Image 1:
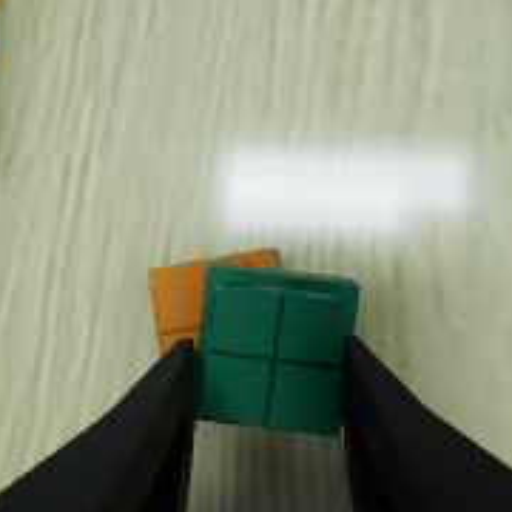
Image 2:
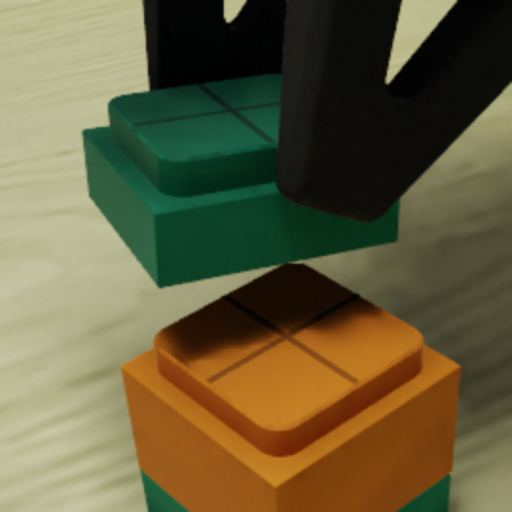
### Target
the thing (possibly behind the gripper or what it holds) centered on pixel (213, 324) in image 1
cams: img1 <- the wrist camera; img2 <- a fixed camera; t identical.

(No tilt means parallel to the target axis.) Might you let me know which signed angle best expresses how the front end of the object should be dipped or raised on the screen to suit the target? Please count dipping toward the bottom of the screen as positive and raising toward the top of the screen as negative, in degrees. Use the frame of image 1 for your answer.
+6°
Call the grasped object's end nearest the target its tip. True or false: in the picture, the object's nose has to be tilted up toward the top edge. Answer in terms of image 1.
False
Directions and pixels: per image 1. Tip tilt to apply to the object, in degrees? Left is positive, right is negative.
-6°
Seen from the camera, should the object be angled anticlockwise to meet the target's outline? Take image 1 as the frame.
Yes
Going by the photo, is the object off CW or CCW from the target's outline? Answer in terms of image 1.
It's off 18° CW.
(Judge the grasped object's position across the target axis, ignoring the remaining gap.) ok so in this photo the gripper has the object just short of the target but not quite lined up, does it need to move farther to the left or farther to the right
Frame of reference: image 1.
farther to the left
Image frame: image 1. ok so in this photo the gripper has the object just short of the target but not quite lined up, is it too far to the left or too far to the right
too far to the right
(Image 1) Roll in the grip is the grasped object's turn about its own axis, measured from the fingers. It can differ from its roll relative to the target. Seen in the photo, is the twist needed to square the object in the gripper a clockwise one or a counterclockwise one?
It's a counterclockwise twist.
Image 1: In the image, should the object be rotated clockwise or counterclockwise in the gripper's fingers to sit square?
counterclockwise
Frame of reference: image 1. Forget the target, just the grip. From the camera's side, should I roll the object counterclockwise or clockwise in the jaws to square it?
counterclockwise
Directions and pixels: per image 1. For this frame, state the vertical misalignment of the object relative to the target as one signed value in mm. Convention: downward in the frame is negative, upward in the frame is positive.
-2.0 mm
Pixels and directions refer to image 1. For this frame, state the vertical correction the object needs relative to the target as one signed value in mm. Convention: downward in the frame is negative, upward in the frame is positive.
+2.0 mm
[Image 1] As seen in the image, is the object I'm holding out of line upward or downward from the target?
downward
